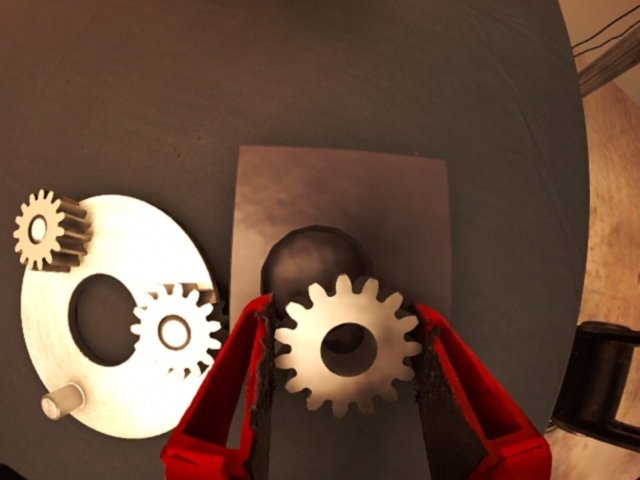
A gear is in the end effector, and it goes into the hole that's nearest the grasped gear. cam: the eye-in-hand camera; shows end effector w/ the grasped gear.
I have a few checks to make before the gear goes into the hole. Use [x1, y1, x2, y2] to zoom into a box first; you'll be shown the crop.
[190, 180, 480, 470]
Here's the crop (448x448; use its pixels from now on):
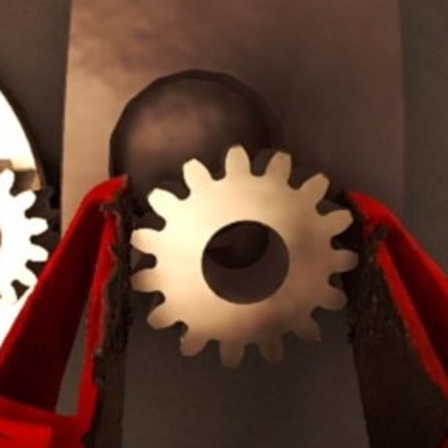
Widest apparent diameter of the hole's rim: 180 px
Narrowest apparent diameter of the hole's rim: 178 px
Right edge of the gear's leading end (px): [326, 234]

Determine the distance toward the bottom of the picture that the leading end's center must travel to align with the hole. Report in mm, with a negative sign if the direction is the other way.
-18

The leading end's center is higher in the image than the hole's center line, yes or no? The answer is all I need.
No
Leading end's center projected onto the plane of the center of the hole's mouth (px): [226, 229]
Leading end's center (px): [236, 237]
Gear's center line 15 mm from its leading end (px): [241, 251]
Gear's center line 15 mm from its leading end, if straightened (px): [249, 249]

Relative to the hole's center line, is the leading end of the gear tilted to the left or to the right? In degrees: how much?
6° right

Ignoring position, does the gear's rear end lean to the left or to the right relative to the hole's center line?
Left

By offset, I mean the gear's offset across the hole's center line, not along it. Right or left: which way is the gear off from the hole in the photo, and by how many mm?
Right, 7 mm

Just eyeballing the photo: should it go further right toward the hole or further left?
It should go further left.
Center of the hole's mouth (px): [199, 159]
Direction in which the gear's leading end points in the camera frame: [0.01, 0.11, 0.99]
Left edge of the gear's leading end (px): [143, 236]
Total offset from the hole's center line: 19 mm
